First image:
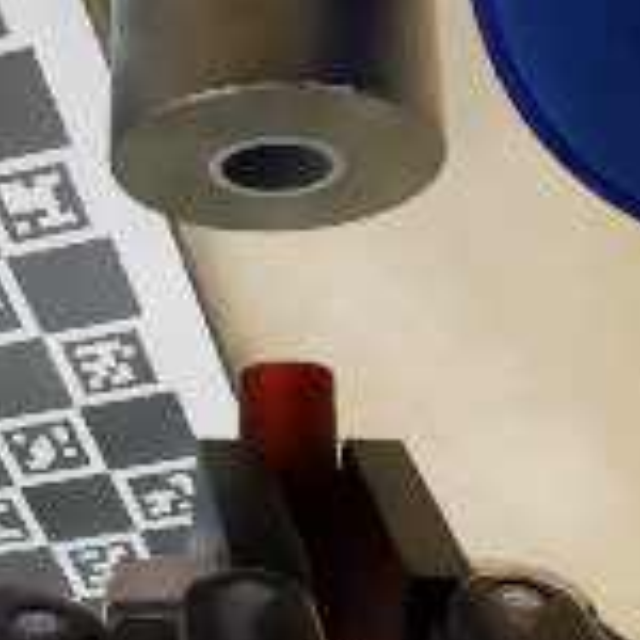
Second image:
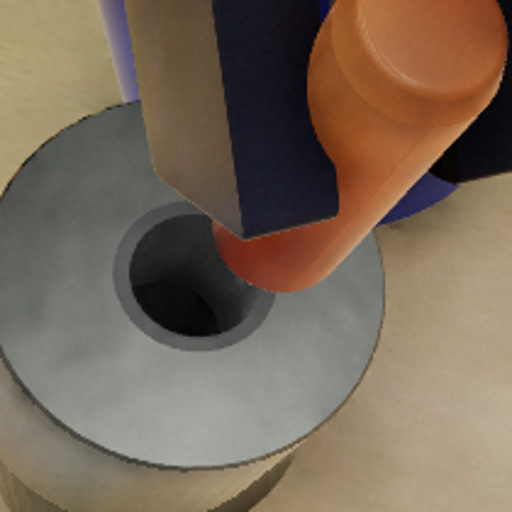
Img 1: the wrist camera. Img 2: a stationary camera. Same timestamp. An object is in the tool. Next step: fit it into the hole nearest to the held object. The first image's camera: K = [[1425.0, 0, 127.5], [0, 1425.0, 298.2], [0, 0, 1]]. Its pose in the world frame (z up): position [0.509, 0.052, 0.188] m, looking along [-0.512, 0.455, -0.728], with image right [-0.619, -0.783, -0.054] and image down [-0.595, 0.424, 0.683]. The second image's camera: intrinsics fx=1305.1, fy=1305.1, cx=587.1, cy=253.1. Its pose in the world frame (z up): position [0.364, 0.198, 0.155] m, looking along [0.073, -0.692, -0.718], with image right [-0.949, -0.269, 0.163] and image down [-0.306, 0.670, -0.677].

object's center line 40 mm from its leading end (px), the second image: (421, 38)
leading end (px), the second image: (278, 231)
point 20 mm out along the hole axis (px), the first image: (280, 316)
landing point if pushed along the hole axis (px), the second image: (223, 311)
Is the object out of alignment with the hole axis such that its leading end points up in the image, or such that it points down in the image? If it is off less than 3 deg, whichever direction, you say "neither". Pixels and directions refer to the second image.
neither
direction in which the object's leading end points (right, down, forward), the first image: [0.01, -0.94, 0.33]
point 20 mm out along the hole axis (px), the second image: (234, 210)
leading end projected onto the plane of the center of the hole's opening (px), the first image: (280, 184)
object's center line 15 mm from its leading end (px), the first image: (288, 491)
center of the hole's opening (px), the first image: (276, 168)
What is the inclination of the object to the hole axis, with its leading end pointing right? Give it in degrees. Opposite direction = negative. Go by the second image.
0
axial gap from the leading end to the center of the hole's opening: 26 mm
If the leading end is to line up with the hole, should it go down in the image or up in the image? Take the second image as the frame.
up
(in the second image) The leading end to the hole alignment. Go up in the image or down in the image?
up
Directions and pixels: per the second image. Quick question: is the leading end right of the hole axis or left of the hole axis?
right
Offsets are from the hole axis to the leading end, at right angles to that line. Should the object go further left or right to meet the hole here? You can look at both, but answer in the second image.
left
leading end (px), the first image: (285, 372)
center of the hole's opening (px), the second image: (197, 274)
